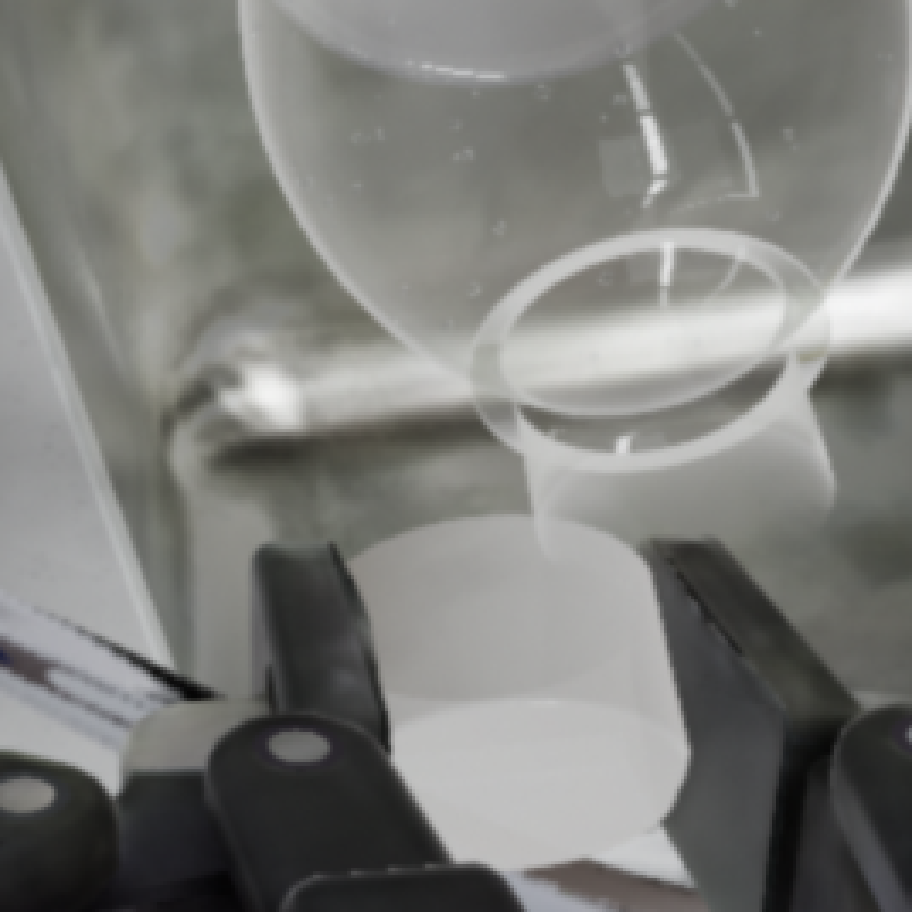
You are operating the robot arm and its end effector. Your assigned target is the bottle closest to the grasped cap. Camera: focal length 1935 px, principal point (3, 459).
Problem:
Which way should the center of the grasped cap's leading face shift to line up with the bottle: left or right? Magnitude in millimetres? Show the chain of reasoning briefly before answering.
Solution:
Leading end at (480, 614), bottle at (648, 368)
Gap along the axis ≈ 27.1 mm
Pushed straight on, it lands at (444, 381)
Its miss has a component of 202.4 px left
Scale that way ≈ 10.83 px/mm
Offset = 202.4 / 10.83 = 18.7 mm
Final answer: 18.7 mm right
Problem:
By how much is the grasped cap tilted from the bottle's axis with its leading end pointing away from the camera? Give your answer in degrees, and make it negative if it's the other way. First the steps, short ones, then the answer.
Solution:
If it were straight, the grasped cap would be seen about 56° from end-on
It's seen about 58° from end-on
Its tail end leans 58 - 56 = 2° away from the camera, so its leading end points towards the camera
Final answer: -2
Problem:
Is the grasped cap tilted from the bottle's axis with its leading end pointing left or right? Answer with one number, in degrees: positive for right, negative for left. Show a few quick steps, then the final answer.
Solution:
Leading end at (480, 614)
10 mm back along its center line: (495, 713)
If it were straight, that would be at (495, 712)
The difference has a component of 0.5 px left
At about 12.11 px/mm, that's 0.5 / 12.11 = 0.0 mm
Its tail end leans asin(0.0 / 10) = 0° that way
Final answer: 0
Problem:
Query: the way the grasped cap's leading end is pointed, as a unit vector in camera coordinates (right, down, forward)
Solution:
[0.03, -0.79, 0.61]
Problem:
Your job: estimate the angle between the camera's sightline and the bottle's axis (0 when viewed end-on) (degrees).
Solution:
50
